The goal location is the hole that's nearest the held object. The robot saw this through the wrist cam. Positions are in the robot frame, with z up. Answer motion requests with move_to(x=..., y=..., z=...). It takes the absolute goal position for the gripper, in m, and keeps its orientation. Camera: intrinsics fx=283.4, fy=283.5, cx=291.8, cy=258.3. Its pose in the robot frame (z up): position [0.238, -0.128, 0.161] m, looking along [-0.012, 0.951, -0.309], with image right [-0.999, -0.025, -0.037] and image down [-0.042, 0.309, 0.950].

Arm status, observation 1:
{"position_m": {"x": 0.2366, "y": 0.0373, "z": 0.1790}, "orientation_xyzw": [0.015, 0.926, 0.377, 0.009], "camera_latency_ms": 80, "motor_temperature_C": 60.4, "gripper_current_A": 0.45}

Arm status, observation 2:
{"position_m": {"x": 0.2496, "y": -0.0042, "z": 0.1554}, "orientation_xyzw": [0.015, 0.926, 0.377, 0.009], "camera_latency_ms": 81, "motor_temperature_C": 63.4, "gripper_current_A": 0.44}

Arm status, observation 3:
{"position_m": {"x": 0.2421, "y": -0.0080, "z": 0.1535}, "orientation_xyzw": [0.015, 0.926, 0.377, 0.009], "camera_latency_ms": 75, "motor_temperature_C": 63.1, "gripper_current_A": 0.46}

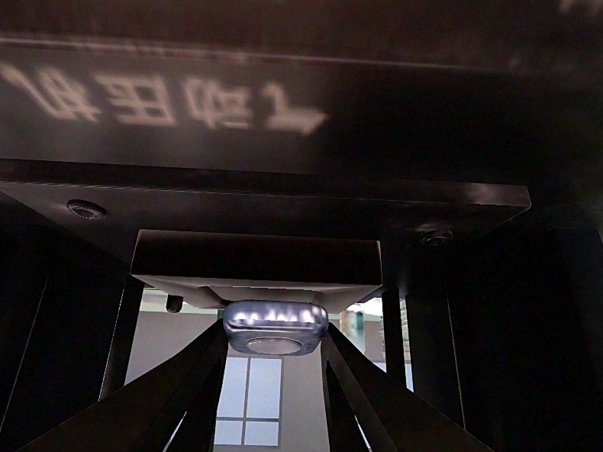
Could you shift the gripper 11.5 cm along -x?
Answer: move_to(x=0.1271, y=-0.0080, z=0.1535)
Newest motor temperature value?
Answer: 63.1 C
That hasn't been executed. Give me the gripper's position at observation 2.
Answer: {"x": 0.2496, "y": -0.0042, "z": 0.1554}
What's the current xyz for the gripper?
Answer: {"x": 0.2421, "y": -0.0080, "z": 0.1535}
